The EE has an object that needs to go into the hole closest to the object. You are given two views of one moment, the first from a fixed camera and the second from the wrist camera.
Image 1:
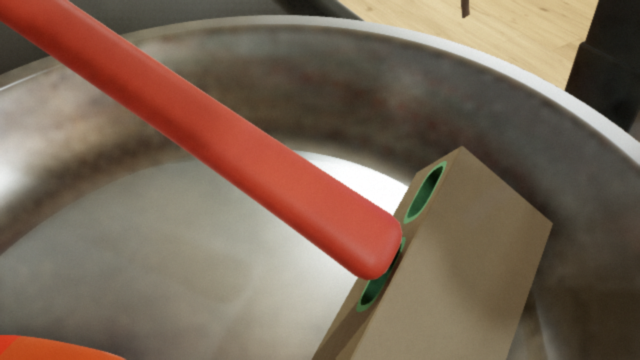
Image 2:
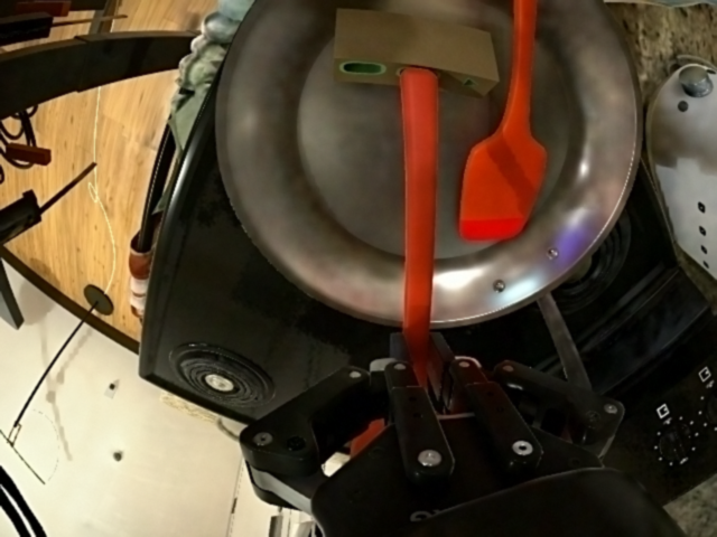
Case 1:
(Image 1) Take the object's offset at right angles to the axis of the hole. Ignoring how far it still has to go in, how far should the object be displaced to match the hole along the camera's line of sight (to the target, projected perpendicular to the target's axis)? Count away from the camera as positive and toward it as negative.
+5.4 mm
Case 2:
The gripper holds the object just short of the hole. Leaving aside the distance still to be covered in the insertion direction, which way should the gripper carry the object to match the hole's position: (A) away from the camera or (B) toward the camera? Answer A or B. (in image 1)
A
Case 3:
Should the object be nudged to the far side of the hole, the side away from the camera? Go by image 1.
Yes
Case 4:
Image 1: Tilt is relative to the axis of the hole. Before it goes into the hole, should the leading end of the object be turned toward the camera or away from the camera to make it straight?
away
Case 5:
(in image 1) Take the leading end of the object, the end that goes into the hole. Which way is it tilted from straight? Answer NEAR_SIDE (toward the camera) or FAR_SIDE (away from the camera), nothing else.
NEAR_SIDE
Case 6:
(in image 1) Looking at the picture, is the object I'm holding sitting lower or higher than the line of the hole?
higher
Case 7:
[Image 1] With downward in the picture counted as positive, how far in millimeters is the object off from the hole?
-5.2 mm
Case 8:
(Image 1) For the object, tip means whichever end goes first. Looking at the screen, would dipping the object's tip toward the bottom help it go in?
Yes
